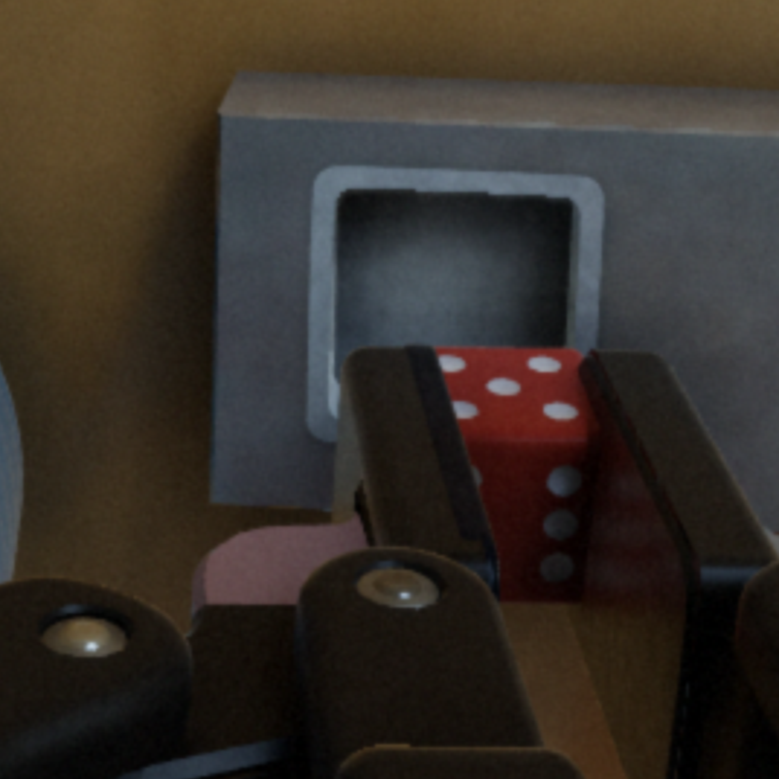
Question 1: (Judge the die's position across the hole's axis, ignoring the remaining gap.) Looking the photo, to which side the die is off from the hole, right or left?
Right
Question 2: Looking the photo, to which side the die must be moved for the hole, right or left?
Left
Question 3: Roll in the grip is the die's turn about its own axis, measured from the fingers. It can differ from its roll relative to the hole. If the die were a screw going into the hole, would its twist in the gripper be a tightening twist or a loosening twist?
It would be a loosening twist of 2 degrees.
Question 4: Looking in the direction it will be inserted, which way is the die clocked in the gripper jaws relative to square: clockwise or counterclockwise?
Counterclockwise
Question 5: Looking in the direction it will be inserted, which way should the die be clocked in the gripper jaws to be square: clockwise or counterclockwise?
Clockwise
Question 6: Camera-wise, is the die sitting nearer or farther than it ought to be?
farther
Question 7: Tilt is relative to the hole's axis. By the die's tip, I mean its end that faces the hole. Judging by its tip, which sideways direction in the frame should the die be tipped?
Right
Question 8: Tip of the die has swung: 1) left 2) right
1
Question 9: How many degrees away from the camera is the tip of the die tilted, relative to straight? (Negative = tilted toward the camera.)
-10°
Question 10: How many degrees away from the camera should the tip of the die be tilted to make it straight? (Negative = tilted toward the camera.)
10°
